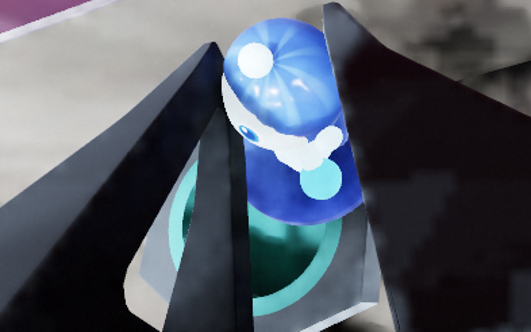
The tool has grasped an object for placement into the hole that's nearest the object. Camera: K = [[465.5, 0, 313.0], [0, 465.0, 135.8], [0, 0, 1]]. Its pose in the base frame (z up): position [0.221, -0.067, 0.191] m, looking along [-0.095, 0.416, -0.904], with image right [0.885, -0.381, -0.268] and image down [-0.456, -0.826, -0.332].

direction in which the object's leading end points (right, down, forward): [0.18, 0.32, 0.93]
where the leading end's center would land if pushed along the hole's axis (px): (317, 156)
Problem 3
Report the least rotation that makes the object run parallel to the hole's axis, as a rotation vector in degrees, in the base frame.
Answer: [-3, -4, 0]
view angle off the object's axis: 21 degrees
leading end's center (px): (307, 145)
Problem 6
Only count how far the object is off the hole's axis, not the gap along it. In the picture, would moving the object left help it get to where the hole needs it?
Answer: Yes
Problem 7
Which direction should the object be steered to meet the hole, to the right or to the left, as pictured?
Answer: It should be steered to the left.
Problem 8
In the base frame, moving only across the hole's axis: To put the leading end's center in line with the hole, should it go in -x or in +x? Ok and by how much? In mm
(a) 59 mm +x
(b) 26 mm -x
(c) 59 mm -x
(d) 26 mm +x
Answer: b
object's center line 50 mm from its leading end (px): (253, 63)
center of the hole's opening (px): (251, 217)
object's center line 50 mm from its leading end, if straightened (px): (231, 61)
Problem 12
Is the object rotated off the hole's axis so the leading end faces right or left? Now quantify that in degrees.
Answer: left, 5 degrees
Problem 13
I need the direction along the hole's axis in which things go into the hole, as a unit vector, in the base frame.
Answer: [0.00, 0.00, -1.00]
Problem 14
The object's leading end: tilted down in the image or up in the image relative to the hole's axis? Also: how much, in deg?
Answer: up, 1 degree
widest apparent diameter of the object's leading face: 159 px
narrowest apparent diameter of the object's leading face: 148 px
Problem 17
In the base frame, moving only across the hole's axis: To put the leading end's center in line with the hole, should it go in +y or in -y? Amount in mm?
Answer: -y, 8 mm
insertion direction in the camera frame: [0.27, 0.33, 0.90]
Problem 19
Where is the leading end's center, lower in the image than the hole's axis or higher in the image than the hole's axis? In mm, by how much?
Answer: higher, 17 mm
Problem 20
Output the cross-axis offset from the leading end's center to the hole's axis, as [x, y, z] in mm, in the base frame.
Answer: [-25.8, -7.7, 0.0]
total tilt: 5 degrees
